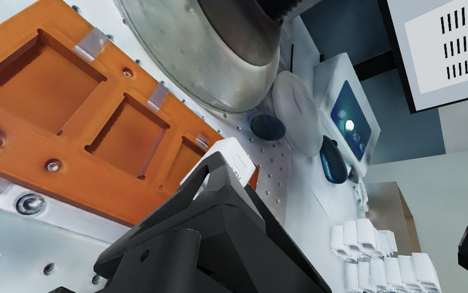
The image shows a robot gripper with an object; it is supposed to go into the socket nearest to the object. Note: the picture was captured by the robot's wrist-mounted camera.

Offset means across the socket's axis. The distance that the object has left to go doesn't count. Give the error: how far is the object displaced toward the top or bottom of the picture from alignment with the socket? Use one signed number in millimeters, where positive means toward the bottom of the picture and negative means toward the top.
+6.4 mm
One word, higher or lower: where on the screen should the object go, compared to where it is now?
higher
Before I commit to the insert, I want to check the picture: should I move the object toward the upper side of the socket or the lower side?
Move it toward the upper side in the picture.
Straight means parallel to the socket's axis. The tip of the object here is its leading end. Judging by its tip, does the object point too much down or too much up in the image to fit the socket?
up
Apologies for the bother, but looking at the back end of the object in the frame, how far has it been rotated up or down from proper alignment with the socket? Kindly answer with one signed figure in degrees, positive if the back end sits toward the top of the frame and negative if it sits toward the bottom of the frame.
-4°
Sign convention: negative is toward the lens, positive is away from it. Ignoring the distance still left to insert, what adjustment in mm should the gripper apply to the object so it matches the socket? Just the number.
-6.7
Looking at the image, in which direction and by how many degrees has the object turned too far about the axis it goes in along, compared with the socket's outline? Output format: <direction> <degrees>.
clockwise 18
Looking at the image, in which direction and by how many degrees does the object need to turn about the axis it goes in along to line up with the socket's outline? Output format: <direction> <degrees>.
counterclockwise 18
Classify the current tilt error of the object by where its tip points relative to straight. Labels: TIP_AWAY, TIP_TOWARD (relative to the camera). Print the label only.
TIP_AWAY
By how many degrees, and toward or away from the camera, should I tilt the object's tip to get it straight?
5 degrees, toward the camera.
